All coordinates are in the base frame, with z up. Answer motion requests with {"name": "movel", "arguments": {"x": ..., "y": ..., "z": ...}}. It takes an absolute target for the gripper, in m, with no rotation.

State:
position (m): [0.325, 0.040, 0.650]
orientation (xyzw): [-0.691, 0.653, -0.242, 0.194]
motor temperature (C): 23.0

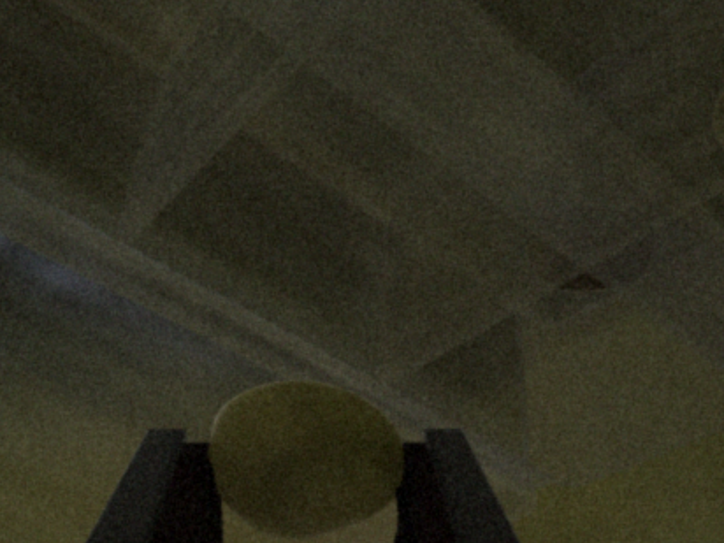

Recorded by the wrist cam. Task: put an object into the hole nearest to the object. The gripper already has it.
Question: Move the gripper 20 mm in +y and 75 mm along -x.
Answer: {"name": "movel", "arguments": {"x": 0.250, "y": 0.060, "z": 0.650}}
